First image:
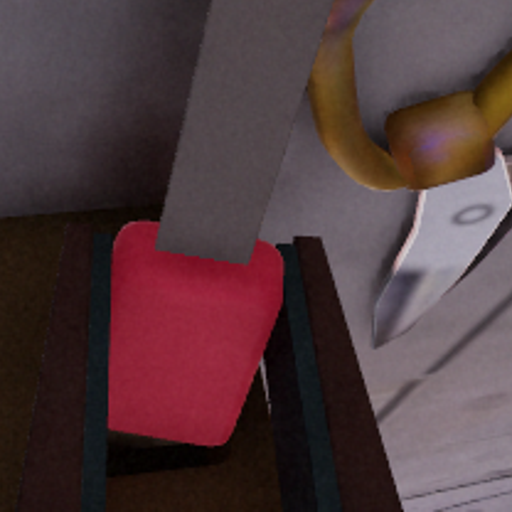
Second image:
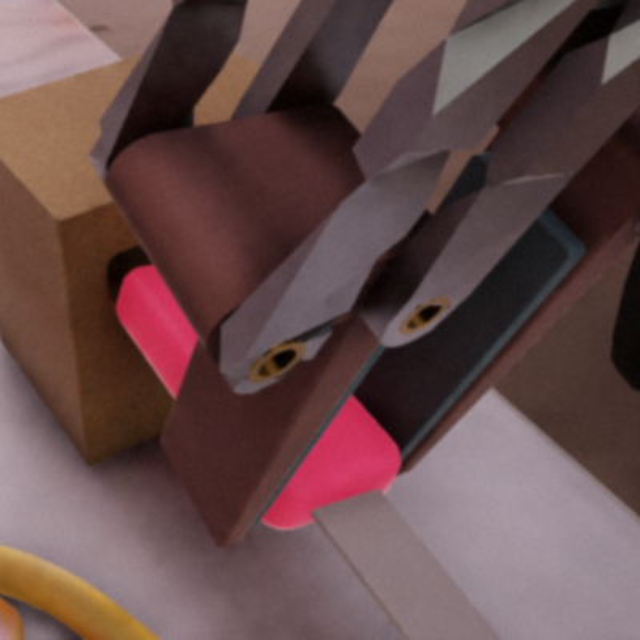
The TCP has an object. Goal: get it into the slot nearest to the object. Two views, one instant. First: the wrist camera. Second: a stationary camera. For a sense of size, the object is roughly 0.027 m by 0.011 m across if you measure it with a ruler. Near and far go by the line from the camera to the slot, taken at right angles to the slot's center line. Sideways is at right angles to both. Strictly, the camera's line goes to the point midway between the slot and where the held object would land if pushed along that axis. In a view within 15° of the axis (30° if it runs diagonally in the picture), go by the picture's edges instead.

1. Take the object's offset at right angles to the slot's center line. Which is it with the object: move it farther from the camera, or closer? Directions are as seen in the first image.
Move it closer to the camera, 4 mm.

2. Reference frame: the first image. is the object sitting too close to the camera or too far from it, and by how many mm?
too far from the camera, 4 mm

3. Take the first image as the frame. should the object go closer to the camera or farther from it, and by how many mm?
closer to the camera, 4 mm

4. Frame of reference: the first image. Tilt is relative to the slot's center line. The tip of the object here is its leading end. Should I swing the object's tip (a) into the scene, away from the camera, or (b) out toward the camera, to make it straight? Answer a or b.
a

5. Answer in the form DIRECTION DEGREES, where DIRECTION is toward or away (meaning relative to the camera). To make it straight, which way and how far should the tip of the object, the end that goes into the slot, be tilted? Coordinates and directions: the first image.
away 7

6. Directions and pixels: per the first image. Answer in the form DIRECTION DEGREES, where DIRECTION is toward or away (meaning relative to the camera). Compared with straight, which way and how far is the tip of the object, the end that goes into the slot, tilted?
toward 7

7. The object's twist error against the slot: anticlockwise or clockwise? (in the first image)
The twist error is clockwise.

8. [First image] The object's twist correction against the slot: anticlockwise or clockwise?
The twist correction is anticlockwise.
